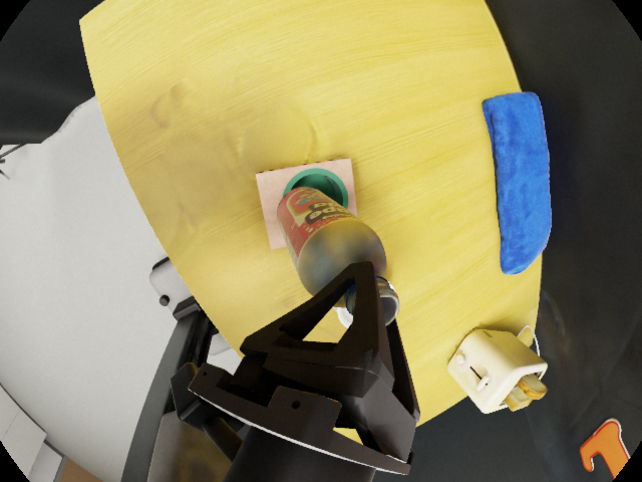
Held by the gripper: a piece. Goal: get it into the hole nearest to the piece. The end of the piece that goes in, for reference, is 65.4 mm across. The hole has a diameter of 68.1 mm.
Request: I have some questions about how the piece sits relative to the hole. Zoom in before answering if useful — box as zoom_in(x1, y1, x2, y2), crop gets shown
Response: zoom_in(230, 160, 370, 300)
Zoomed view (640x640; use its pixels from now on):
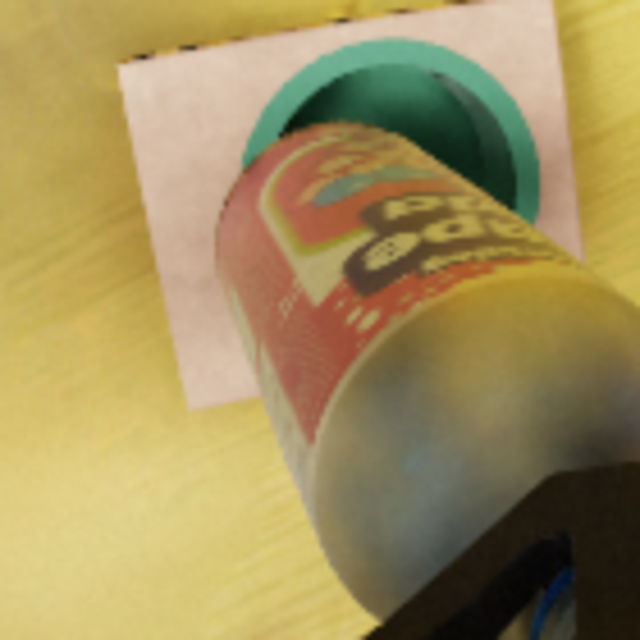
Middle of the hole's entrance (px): [393, 192]
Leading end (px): [338, 243]
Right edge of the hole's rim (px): [516, 188]
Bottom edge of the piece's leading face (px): [338, 360]
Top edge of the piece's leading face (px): [338, 120]
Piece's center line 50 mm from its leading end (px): [385, 304]
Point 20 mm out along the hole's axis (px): [407, 204]
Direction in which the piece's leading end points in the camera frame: [-0.27, -0.37, 0.89]
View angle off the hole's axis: 14°

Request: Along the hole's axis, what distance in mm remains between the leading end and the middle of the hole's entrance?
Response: Unclear when looking along the axis: about 0 to 25 mm. A look from the side would settle it.
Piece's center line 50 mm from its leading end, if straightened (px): [369, 288]
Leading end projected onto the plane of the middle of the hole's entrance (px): [335, 239]

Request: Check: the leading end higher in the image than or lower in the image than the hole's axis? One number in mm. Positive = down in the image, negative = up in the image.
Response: 12

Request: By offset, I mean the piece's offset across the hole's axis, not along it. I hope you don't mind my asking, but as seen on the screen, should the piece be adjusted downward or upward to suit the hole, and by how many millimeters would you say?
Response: Upward, 12 mm

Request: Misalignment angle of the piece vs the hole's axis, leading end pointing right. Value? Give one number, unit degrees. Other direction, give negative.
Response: -4

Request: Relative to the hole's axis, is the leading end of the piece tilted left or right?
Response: Left

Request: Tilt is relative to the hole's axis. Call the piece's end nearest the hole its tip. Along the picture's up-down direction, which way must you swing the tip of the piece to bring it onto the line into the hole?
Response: Downward
